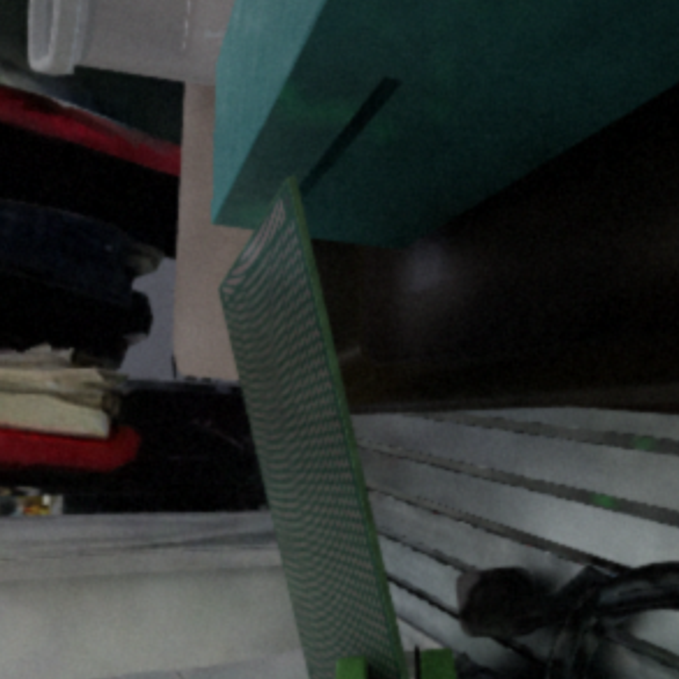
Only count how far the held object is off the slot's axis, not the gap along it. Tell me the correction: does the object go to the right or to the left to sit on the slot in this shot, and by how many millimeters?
To the right, 18.3 millimeters

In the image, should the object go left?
No

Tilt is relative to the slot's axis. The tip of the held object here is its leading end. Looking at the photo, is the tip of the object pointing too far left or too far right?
It's pointing too far left.

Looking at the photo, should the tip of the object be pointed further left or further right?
It should be pointed further right.

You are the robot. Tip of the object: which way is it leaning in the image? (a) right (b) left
b
